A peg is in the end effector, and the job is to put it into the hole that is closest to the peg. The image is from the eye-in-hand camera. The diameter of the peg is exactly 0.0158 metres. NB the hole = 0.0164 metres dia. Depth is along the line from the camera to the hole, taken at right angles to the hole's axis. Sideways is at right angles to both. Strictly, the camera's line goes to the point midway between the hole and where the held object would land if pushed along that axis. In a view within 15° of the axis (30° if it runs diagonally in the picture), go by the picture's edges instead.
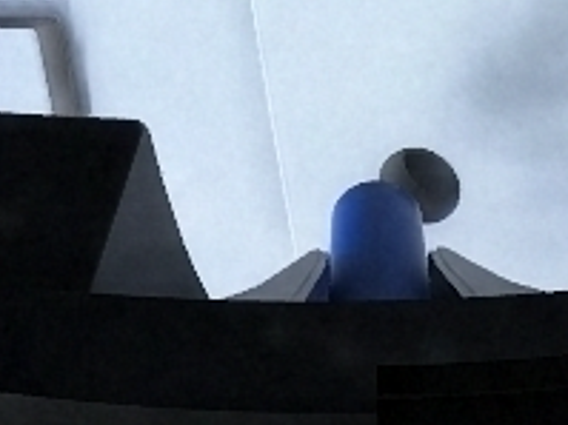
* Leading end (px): (376, 219)
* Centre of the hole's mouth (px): (419, 186)
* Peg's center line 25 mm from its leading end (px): (379, 284)
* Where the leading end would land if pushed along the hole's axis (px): (419, 171)
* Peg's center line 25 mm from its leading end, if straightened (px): (316, 284)
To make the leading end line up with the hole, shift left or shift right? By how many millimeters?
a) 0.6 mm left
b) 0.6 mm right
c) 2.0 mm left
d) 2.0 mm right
d
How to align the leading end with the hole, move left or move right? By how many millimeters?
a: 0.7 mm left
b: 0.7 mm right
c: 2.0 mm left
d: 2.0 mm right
d
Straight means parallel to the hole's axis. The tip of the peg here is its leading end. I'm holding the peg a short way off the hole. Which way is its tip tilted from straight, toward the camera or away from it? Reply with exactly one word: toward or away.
away
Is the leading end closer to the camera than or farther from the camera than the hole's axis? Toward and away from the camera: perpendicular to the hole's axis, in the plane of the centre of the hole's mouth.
Closer
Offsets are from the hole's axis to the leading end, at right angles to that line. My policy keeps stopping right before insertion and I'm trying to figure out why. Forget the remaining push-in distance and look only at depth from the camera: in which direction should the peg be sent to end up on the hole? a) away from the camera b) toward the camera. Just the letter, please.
a
